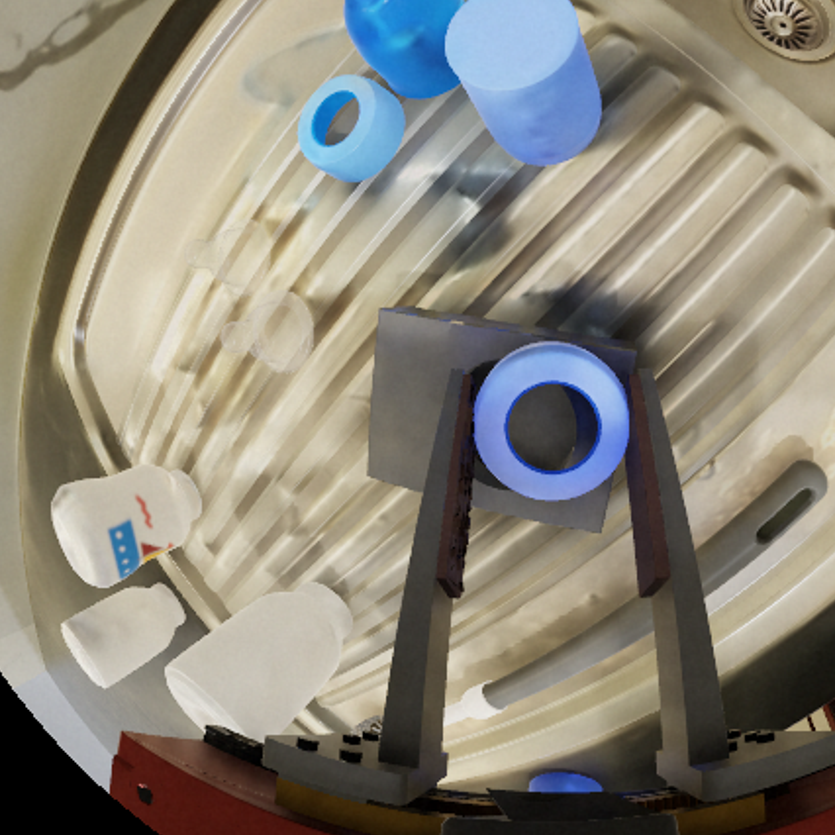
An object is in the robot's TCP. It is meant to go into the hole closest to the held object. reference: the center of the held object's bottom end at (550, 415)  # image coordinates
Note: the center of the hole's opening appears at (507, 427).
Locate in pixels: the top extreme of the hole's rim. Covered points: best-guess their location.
(506, 359)
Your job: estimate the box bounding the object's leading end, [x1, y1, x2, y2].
[476, 341, 623, 485]
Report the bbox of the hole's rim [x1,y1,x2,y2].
[442, 359, 576, 490]
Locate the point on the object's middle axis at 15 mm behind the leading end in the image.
(552, 424)
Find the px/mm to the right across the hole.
3.0
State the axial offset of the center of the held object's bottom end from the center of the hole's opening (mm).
7.3
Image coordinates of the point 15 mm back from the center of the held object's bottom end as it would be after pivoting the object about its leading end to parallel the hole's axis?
(542, 429)
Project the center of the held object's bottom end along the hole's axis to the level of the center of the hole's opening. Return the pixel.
(554, 409)
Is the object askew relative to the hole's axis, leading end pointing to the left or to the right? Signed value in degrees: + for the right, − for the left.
-10
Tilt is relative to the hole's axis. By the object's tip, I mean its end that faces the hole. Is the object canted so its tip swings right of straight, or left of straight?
Left
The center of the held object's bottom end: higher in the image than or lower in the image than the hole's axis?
Higher
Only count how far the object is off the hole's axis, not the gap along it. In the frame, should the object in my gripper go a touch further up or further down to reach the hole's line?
down
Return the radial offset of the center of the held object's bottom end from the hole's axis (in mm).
16.8
